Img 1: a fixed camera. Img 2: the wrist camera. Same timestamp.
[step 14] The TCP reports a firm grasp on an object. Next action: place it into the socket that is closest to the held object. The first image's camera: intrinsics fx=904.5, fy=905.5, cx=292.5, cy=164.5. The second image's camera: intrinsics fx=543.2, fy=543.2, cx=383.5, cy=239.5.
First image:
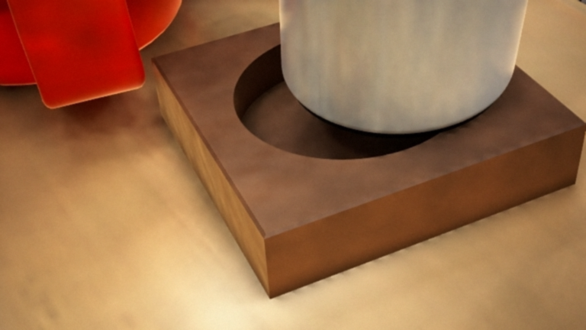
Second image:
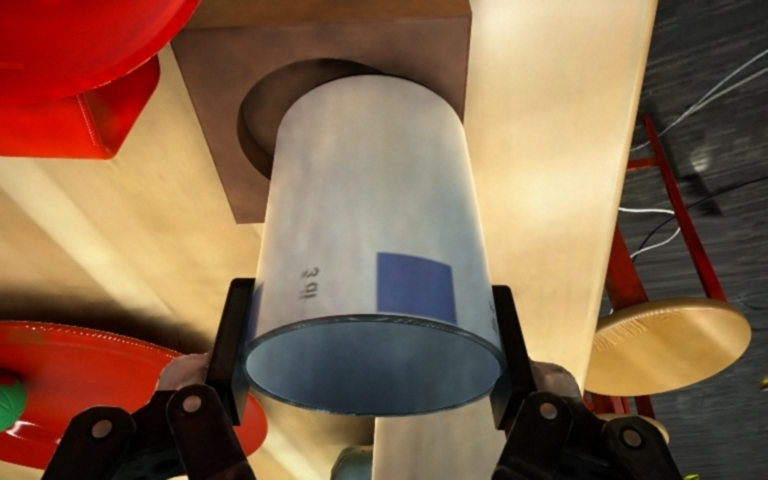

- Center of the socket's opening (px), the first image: (350,87)
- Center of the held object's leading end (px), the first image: (396,67)
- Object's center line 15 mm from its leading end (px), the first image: (399,26)
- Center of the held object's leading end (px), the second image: (371,141)
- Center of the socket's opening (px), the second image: (331,137)
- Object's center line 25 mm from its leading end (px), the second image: (371,191)
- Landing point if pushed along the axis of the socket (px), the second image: (371,137)
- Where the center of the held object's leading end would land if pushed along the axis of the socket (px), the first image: (396,75)
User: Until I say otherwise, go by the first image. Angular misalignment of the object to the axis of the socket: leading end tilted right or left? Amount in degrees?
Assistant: Left, 1.4 deg
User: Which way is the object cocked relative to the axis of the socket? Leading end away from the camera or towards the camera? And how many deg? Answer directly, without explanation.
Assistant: Away, 3.8 deg
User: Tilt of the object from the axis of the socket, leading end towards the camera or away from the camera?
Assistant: Away
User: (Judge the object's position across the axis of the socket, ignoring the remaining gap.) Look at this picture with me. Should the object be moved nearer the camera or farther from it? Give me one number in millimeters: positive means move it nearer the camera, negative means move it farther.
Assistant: +6.4 mm
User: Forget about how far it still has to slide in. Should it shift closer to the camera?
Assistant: Yes
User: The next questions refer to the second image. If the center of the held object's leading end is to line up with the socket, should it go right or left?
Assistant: Left
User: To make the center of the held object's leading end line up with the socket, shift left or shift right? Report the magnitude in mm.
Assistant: Left, 15.2 mm
